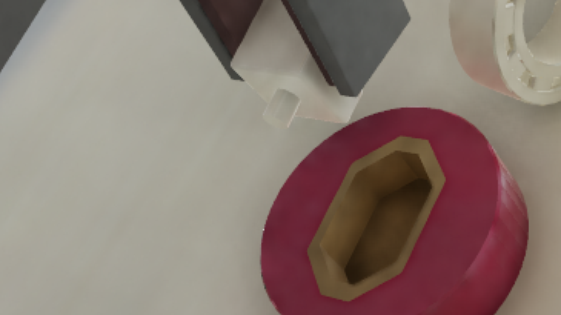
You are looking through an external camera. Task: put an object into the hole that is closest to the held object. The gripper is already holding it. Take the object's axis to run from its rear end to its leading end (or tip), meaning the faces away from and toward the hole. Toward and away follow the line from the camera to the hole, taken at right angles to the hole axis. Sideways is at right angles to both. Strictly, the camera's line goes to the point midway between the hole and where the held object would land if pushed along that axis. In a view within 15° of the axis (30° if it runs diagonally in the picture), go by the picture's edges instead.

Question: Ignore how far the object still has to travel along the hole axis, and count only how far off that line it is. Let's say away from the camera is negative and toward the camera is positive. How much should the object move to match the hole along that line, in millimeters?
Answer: +10 mm

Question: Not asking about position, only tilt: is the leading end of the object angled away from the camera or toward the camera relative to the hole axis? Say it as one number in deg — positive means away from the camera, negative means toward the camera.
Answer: 2

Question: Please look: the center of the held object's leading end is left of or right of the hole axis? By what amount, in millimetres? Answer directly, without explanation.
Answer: right, 10 mm

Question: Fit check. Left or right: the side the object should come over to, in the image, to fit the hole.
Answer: Left

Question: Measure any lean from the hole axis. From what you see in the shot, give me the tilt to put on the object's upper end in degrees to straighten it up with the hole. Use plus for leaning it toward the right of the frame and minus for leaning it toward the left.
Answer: 3°

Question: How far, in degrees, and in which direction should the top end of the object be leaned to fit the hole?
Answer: 3° to the right

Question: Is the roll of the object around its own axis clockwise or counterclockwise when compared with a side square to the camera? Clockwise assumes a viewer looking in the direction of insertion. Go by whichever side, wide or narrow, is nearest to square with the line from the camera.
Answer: counterclockwise

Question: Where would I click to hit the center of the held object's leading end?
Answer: [331, 81]

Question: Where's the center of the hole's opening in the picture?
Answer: [375, 215]

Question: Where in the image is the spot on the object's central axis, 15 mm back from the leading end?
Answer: [289, 36]

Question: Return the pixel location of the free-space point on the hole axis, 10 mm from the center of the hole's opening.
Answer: [352, 188]

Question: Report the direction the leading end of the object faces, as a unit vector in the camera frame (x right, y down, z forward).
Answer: [0.44, 0.53, 0.72]

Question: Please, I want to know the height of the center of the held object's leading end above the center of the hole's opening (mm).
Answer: 26 mm

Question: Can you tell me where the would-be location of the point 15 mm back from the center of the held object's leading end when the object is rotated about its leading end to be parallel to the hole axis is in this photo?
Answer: [291, 32]

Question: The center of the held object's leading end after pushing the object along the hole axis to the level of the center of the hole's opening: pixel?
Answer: [391, 156]

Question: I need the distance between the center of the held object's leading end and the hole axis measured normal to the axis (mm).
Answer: 14 mm
